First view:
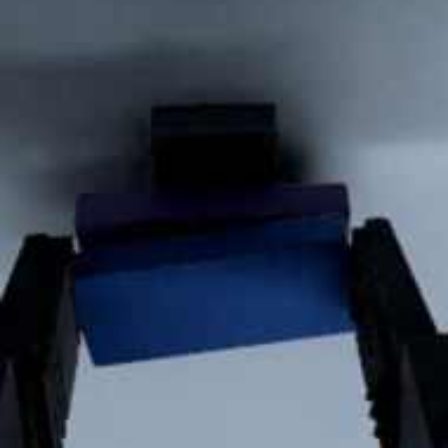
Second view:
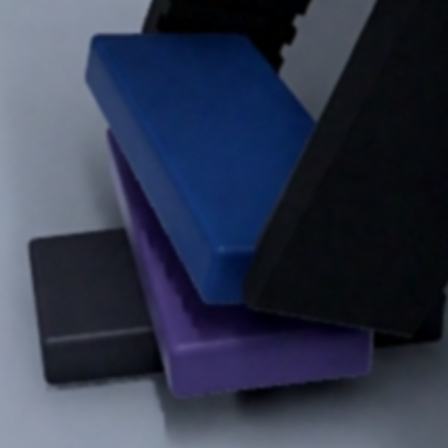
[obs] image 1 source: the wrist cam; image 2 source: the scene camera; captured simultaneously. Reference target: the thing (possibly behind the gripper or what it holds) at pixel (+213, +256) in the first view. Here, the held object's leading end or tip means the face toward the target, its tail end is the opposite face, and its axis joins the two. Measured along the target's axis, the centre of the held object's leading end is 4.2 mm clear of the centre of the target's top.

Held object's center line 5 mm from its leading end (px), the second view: [230, 138]
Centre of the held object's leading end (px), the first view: [213, 278]
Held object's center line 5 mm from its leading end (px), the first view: [214, 299]
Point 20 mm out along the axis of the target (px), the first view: [215, 363]
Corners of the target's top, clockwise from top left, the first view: [70, 222], [353, 212], [346, 288], [86, 297]

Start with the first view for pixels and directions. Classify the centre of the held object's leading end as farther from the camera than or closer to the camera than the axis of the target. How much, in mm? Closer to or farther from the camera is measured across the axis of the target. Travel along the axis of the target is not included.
Farther, 0.1 mm

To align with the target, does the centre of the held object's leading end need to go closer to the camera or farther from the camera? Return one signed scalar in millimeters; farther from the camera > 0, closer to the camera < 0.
-0.1
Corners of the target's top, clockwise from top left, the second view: [103, 122], [264, 100], [379, 324], [168, 352]

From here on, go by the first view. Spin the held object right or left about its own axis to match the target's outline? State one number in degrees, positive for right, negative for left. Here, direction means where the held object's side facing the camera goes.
+8

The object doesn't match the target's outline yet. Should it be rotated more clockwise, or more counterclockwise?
It should be rotated more clockwise.
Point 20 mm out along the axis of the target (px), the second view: [218, 48]
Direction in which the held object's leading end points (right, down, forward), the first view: [0.00, -0.61, 0.79]
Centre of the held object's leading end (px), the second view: [221, 178]
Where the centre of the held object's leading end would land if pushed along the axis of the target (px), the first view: [213, 257]
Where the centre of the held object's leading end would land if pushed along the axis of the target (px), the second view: [222, 210]
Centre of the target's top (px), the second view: [222, 210]

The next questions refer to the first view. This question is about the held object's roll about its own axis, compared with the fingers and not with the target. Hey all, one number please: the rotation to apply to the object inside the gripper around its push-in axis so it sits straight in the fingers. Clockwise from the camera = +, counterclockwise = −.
7°

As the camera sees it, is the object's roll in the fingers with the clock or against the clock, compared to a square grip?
against the clock

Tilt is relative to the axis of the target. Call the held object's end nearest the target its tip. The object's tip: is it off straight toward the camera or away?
Away, by 13°.
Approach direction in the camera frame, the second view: [0.14, 0.83, 0.53]
